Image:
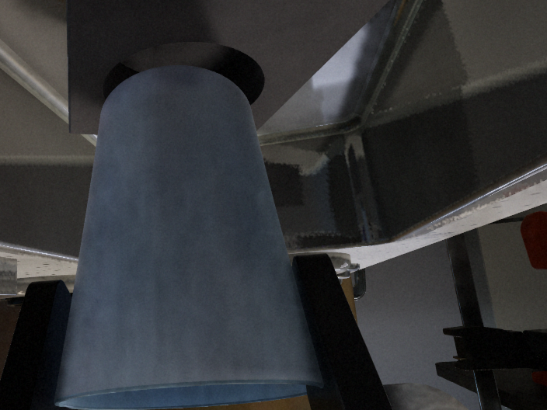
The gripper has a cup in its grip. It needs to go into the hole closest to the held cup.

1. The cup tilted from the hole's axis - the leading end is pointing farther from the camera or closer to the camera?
Farther

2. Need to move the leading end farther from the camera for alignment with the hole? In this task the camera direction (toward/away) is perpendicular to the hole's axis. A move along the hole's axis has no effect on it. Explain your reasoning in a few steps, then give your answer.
Leading end at (176, 123), hole at (184, 93)
Gap along the axis ≈ 10.1 mm
Pushed straight in, it lands at (174, 88)
Its miss has a component of 5.7 px closer to the camera
Scale that way ≈ 1.98 px/mm
Offset = 5.7 / 1.98 = 2.9 mm
=> Yes

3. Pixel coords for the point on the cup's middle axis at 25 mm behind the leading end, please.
(181, 206)

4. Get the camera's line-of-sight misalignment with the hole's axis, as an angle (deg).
61

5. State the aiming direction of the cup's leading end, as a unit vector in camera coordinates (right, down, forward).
[-0.06, -0.90, 0.44]

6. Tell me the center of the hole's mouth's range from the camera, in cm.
11.5 cm

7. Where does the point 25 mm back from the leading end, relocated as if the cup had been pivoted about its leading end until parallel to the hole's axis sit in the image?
(183, 217)

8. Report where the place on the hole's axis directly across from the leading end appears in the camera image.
(186, 127)
